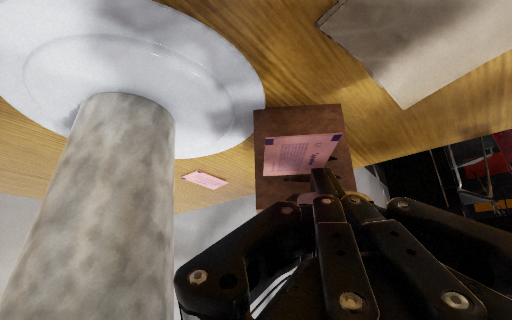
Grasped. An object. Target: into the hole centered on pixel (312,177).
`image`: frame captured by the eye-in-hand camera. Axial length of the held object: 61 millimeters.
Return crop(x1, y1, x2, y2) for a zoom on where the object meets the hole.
crop(230, 80, 390, 240)
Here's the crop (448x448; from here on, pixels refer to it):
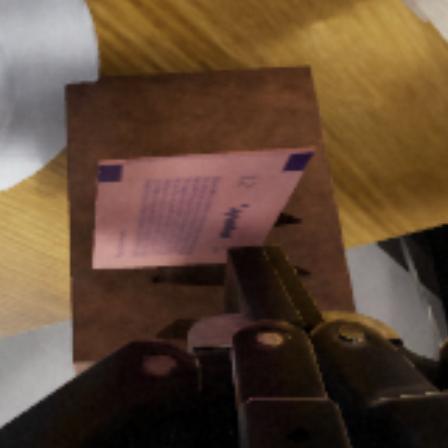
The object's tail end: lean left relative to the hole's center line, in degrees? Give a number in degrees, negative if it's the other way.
-3
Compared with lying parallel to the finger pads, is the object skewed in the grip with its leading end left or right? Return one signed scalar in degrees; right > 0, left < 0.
-1
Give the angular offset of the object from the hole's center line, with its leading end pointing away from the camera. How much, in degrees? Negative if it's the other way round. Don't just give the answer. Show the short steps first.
Leading end at (172, 265)
50 mm back along its center line: (200, 181)
If it were straight, that would be at (192, 154)
The difference has a component of 23.8 px closer to the camera
At about 5.43 px/mm, that's 23.8 / 5.43 = 4.4 mm
Its tail end leans asin(4.4 / 50) = 5° that way, so its leading end points farther from the camera
Answer: 5
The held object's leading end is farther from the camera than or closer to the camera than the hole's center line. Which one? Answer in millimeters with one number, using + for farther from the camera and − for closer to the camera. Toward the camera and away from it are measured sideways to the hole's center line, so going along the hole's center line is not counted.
-9.3
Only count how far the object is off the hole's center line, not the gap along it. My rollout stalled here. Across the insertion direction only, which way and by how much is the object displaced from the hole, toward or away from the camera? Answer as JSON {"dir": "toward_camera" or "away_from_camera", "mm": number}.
{"dir": "toward_camera", "mm": 9.3}
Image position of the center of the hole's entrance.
(230, 274)
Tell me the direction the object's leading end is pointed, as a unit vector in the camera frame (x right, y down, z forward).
[0.03, 0.32, 0.95]
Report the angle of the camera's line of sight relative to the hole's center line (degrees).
22°
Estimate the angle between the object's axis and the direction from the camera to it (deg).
16°
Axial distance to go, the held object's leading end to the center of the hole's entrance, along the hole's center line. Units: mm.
18.9 mm
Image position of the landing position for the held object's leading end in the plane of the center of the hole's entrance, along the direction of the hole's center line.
(167, 293)
